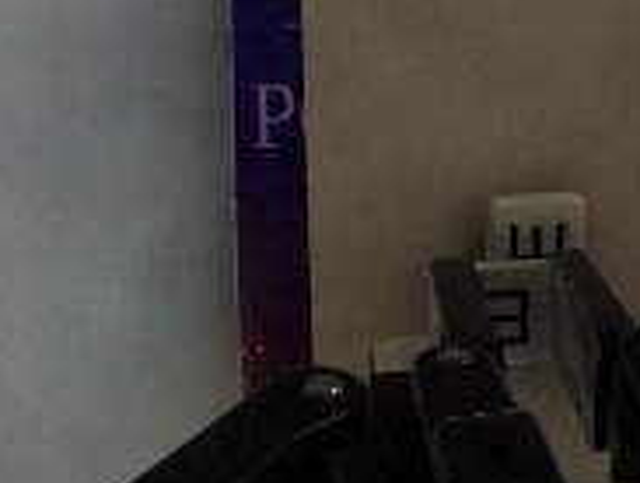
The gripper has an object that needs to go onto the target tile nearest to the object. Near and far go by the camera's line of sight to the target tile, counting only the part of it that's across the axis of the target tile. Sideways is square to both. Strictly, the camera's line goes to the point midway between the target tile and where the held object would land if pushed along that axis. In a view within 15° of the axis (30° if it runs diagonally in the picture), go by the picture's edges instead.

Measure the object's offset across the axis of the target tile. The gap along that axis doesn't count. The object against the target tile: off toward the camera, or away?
away
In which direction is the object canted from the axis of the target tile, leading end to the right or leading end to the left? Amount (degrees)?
Unclear from this view: somewhere between 24° left and 4° right. I'd look again from closer, or from another side.
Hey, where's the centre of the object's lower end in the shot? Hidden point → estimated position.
[503, 308]
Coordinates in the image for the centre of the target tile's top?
[536, 245]
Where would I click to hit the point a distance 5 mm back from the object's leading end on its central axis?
[507, 317]
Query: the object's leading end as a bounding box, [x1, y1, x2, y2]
[452, 257, 553, 358]
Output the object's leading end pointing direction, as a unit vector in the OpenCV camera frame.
[0.01, -0.08, 1.00]
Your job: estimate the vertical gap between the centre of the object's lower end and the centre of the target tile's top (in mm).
9.4
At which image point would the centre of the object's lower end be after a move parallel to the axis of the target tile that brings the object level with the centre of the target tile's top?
[497, 293]
